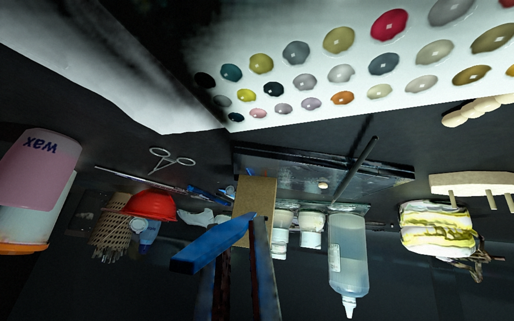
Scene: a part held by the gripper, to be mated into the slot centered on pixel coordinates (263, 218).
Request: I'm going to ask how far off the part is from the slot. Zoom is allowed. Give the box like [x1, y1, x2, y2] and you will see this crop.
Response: [210, 150, 310, 250]
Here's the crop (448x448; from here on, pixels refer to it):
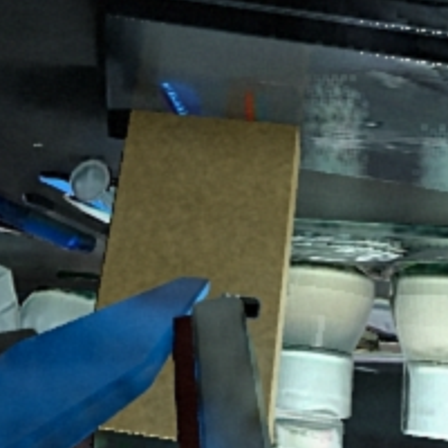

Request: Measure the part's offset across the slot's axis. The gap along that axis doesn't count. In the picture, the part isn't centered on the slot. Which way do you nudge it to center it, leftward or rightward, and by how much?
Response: Rightward, 7.8 mm

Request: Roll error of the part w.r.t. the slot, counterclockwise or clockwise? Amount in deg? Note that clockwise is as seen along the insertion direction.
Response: 4° counterclockwise

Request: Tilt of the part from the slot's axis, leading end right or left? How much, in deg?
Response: 1° left

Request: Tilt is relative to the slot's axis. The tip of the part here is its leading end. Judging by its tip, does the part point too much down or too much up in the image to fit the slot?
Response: up

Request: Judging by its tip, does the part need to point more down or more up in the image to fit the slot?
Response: down

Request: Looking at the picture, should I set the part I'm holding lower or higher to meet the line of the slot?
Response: lower

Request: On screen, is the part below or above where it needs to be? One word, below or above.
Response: above

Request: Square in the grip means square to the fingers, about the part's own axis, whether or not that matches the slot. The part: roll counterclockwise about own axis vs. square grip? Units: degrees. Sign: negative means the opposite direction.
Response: -11

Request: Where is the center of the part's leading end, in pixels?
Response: (194, 283)

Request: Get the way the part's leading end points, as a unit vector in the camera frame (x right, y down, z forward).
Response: [0.08, 0.20, 0.98]

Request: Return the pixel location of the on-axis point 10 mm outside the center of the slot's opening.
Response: (234, 299)

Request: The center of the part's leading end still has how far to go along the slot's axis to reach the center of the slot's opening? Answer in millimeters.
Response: Hard to tell when looking along the axis: about 8 to 28 mm. A look from the side would settle it.

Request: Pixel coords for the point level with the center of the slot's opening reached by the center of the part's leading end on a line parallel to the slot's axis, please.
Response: (201, 292)

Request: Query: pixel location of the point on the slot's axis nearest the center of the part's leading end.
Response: (234, 298)
